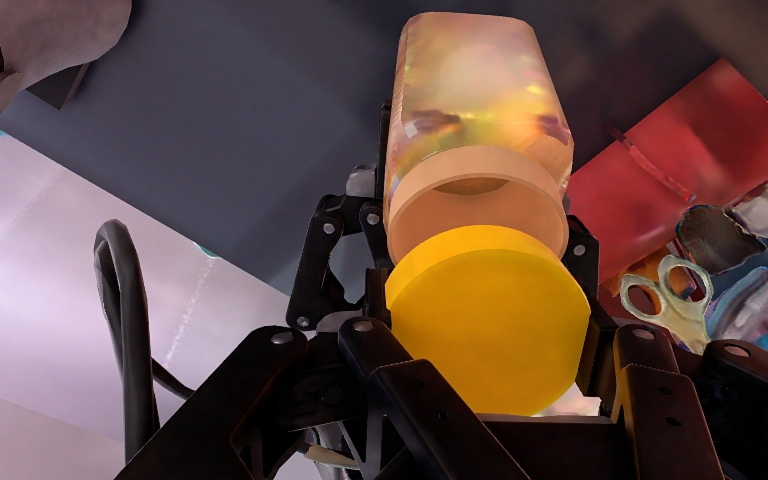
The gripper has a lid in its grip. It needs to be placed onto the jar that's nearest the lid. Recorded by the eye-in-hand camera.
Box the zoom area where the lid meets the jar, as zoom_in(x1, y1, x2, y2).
zoom_in(300, 100, 620, 420)
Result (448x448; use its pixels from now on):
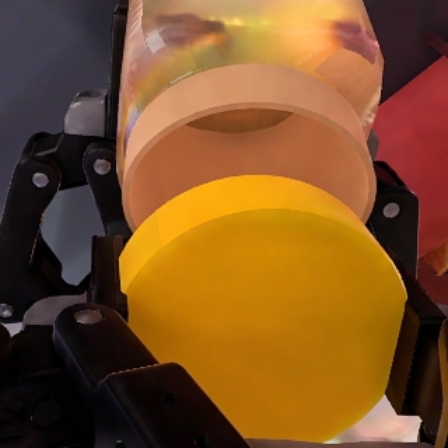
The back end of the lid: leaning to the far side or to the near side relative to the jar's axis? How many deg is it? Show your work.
If it were straight, the lid would be seen about 52° from end-on
It's seen about 33° from end-on
Its back end leans 52 - 33 = 19° to the near side, so its leading end points to the far side
Answer: Near side, 19°
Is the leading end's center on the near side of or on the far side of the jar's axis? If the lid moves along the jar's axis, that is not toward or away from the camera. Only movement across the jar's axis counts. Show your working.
Leading end at [246, 302], jar at [246, 203]
Gap along the axis ≈ 15.4 mm
Pushed straight on, it lands at [242, 249]
Its miss has a component of 45.7 px to the far side
Scale that way ≈ 3.11 px/mm
Offset = 45.7 / 3.11 = 14.7 mm
Answer: Far side
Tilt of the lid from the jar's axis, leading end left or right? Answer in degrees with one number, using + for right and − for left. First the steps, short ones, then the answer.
Leading end at [246, 302]
10 mm back along its center line: [254, 328]
If it were straight, that would be at [249, 341]
The difference has a component of 6.9 px right
At about 5.0 px/mm, that's 6.9 / 5.0 = 1.4 mm
Its back end leans asin(1.4 / 10) = 8° that way, so its leading end points left
Answer: -8
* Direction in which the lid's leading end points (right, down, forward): [-0.01, -0.39, 0.92]
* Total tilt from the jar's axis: 21°
